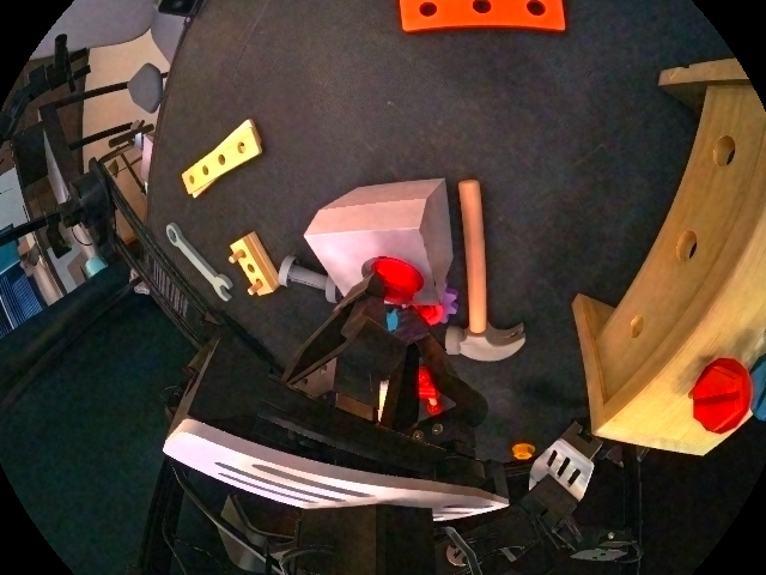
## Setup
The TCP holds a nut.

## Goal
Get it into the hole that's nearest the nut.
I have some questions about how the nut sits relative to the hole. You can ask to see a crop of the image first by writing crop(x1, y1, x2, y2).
crop(330, 180, 480, 330)
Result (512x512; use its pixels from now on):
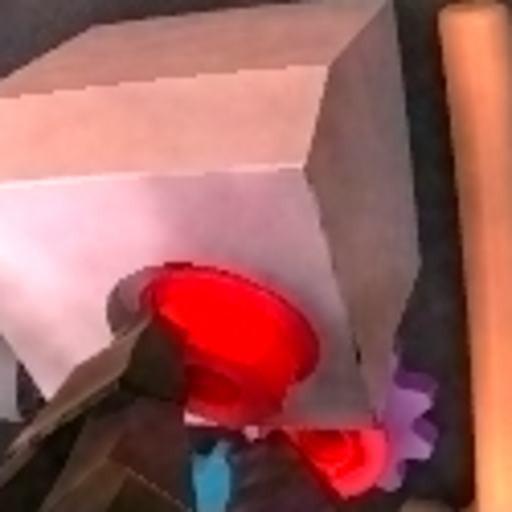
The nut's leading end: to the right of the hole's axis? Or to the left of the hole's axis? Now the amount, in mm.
Right, 3.7 mm
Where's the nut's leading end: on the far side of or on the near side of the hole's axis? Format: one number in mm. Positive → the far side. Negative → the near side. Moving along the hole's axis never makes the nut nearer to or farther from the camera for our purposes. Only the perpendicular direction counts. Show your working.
Leading end at [229, 328], hole at [206, 334]
Gap along the axis ≈ 1.7 mm
Pushed straight in, it lands at [231, 321]
Its miss has a component of 19.9 px to the near side
Scale that way ≈ 3.22 px/mm
Offset = 19.9 / 3.22 = 6.2 mm
So: -6.2
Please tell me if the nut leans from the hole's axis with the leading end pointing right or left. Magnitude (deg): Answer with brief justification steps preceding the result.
Leading end at [229, 328]
10 mm back along its center line: [212, 374]
If it were straight, that would be at [216, 373]
The difference has a component of 3.8 px left
At about 5.72 px/mm, that's 3.8 / 5.72 = 0.7 mm
Its back end leans asin(0.7 / 10) = 4° that way, so its leading end points right
So: Right, 4°
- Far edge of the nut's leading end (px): [215, 373]
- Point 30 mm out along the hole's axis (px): [165, 472]
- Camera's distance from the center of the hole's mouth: 18.5 cm
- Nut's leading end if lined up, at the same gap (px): [204, 341]
